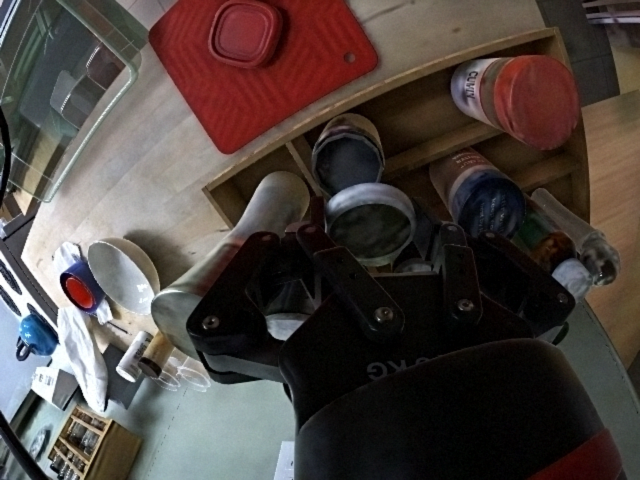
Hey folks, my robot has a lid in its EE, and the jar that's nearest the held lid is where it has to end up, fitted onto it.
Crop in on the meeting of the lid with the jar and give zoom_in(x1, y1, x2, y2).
zoom_in(230, 80, 460, 310)
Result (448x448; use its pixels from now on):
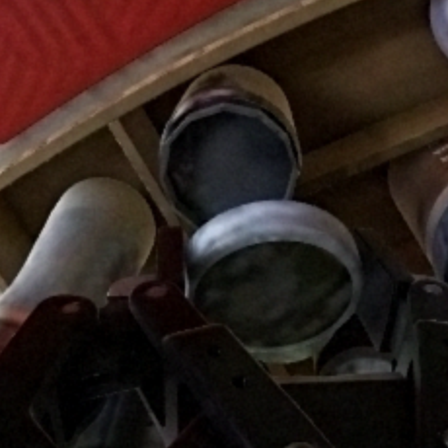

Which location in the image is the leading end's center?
[269, 269]

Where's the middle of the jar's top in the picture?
[227, 175]

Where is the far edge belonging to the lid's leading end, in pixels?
[260, 326]

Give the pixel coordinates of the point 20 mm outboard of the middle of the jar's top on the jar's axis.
[225, 195]

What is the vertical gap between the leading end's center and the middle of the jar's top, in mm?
36.8 mm

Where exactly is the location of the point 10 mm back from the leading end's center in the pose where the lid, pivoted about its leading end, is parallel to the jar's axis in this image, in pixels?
[269, 286]

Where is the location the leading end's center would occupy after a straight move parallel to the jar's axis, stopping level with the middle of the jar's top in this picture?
[267, 221]

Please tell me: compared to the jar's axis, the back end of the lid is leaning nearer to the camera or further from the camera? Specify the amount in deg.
Further, 18°

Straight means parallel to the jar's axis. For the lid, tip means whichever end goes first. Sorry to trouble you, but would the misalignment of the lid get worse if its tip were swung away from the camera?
No

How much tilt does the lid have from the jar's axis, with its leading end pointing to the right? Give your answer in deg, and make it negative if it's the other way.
-6

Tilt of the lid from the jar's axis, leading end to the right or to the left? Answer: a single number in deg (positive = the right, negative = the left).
-6

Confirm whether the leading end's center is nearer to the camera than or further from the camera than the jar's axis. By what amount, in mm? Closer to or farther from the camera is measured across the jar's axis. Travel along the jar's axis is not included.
Further, 17.0 mm

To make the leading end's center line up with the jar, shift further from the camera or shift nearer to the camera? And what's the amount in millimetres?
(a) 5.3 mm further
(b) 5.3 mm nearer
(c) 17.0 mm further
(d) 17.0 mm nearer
d

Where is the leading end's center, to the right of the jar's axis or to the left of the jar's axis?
Right

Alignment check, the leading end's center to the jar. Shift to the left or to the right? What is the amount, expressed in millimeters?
Left, 14.5 mm
